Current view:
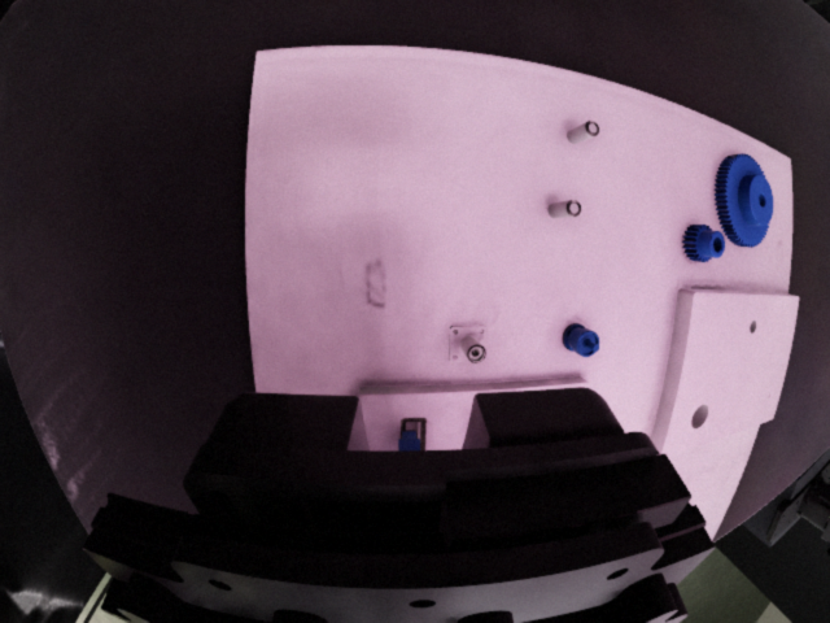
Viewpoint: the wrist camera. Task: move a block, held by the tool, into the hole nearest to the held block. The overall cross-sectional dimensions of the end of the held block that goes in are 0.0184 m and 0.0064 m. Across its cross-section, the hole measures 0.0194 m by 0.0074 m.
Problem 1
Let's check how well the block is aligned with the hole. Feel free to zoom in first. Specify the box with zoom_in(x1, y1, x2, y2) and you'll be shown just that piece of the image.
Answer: zoom_in(340, 360, 470, 490)
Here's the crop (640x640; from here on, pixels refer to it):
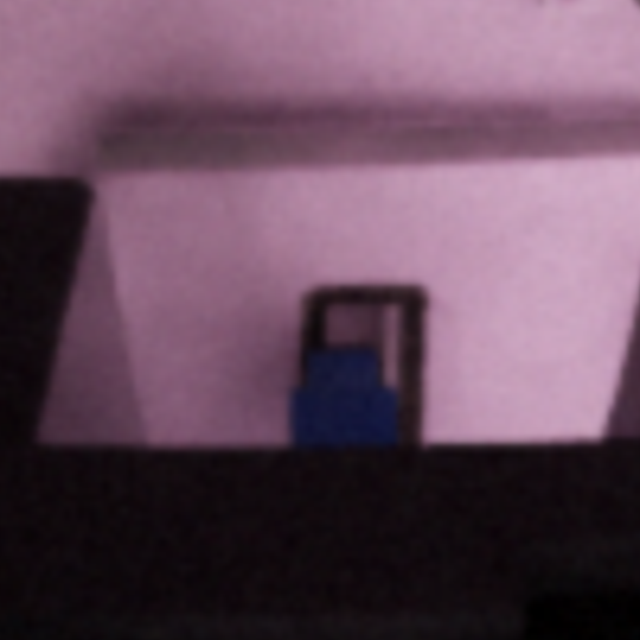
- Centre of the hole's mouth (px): [361, 391]
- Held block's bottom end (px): [344, 426]
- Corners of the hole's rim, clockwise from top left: [323, 306], [402, 303], [397, 471], [323, 475]
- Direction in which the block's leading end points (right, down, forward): [-0.03, -0.19, 0.98]
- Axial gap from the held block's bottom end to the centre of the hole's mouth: 2.4 mm
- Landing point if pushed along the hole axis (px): [342, 413]
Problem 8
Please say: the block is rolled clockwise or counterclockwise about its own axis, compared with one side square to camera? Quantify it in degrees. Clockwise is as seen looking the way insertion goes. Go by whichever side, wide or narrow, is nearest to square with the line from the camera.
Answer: Counterclockwise, 1 degree
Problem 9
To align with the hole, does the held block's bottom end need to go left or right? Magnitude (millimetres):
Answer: Right, 2.3 mm
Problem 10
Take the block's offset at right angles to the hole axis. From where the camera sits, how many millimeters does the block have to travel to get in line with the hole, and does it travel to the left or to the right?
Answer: 2.3 mm, to the right
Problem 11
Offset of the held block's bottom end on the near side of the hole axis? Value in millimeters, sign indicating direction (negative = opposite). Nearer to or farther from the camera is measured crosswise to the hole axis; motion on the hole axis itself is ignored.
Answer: -2.1
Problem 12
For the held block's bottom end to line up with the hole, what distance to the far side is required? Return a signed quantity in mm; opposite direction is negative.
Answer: -2.1
